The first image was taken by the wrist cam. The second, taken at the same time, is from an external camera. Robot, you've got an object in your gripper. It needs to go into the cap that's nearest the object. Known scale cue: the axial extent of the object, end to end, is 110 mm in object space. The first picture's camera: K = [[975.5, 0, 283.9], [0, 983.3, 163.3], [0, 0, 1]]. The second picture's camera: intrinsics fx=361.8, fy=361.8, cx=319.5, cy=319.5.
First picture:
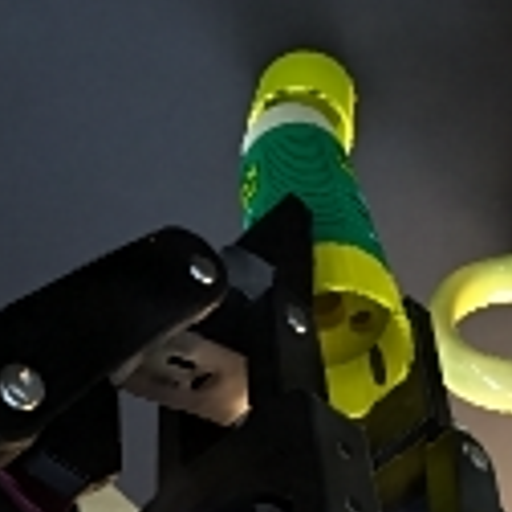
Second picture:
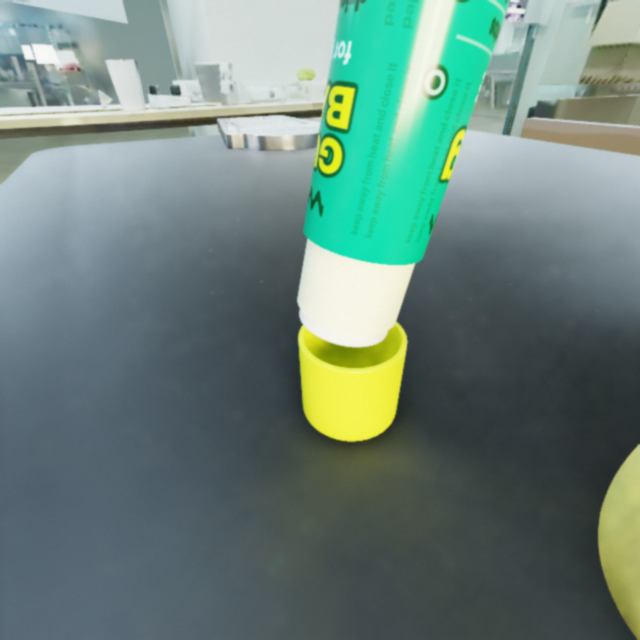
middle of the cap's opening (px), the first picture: [299, 134]
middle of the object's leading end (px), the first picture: [288, 143]
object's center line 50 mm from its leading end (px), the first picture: [304, 216]
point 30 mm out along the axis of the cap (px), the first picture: [289, 185]
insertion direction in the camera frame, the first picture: [0.10, -0.47, 0.88]
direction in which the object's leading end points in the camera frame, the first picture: [-0.07, -0.37, 0.93]
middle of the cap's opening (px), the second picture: [352, 335]
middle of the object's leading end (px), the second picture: [343, 322]
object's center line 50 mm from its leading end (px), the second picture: [393, 119]
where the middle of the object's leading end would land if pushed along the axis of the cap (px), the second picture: [342, 335]
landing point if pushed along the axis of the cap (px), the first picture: [290, 136]
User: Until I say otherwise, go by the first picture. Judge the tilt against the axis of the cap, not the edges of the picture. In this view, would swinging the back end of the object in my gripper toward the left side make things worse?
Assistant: No
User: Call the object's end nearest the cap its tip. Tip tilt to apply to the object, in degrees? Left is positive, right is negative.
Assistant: -9°
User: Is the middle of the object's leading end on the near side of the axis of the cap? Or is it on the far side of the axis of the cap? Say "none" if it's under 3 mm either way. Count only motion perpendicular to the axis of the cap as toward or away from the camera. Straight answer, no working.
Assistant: none
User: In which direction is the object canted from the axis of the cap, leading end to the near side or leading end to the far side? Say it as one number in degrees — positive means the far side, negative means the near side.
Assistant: 8
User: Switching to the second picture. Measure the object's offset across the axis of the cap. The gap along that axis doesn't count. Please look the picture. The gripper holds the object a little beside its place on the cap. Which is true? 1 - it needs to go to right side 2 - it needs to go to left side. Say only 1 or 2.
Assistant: 1
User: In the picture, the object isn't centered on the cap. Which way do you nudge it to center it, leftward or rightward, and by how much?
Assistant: Rightward, 3 mm
